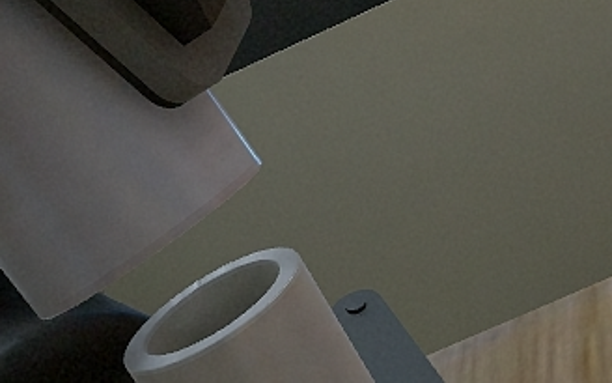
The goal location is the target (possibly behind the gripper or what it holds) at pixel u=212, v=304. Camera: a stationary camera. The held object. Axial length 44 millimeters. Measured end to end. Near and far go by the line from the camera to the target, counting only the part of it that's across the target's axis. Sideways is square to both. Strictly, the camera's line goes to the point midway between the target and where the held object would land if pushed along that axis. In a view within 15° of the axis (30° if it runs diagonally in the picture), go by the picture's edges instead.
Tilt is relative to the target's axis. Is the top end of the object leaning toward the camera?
No
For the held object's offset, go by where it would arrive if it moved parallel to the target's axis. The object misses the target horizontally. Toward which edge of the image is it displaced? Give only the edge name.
left
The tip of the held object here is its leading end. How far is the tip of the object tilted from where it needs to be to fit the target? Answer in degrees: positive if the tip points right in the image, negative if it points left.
+5°
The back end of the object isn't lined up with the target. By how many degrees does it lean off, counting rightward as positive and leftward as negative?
-5°
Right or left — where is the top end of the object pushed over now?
It is pushed over to the left.
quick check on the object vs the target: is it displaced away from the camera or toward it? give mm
toward the camera, 2.4 mm
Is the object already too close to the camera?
Yes
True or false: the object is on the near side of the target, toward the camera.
True
